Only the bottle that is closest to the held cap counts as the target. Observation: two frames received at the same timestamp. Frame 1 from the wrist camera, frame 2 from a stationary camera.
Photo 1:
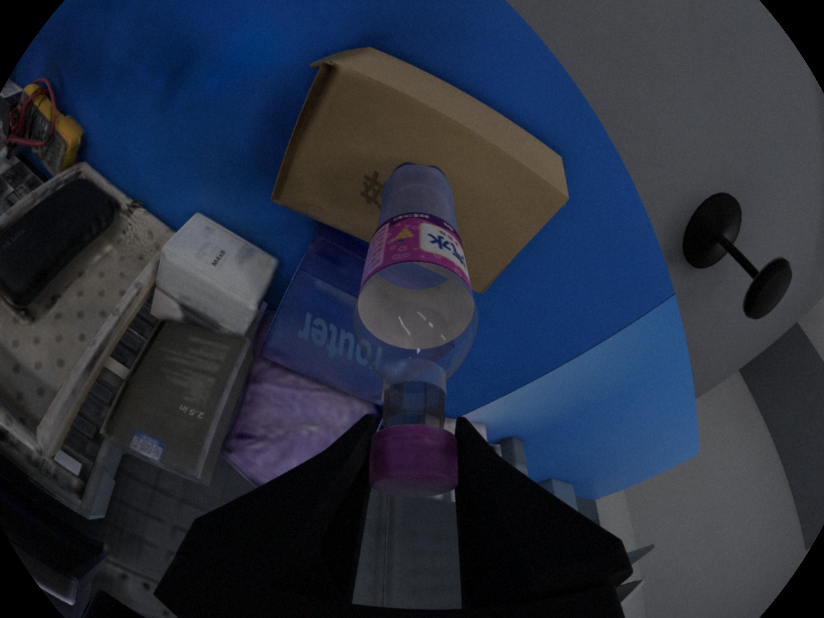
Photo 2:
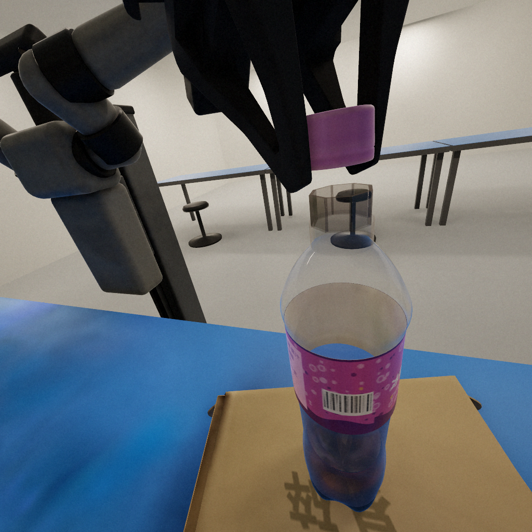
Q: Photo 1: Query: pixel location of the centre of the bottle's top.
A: (413, 425)
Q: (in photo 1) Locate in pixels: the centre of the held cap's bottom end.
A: (413, 442)
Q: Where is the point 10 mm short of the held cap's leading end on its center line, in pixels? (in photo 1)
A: (413, 468)
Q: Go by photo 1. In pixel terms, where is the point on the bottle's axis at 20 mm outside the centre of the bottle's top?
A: (413, 474)
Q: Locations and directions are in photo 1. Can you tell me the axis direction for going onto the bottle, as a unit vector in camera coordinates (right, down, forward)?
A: [0.02, -0.68, 0.73]
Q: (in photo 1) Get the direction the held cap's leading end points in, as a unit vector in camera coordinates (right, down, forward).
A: [0.02, -0.68, 0.73]
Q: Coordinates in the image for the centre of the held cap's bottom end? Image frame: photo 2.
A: (331, 163)
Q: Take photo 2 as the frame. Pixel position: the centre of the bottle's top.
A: (340, 190)
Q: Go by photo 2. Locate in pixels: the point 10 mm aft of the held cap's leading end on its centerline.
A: (330, 134)
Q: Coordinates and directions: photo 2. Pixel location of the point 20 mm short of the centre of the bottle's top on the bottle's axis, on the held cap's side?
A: (339, 132)
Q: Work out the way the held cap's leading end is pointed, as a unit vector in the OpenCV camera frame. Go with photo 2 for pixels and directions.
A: [0.15, 0.87, 0.46]
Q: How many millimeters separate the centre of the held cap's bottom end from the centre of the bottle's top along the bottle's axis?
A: 10 mm
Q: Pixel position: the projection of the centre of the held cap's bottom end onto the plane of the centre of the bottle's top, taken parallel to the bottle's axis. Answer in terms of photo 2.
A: (332, 188)
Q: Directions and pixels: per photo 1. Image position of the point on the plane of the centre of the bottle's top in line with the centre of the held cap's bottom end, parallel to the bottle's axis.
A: (414, 418)
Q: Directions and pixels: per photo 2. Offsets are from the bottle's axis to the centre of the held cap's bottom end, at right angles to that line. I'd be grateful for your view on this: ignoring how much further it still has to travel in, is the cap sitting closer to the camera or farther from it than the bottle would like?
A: farther
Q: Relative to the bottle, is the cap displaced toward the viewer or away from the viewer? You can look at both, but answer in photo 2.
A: Away from the viewer
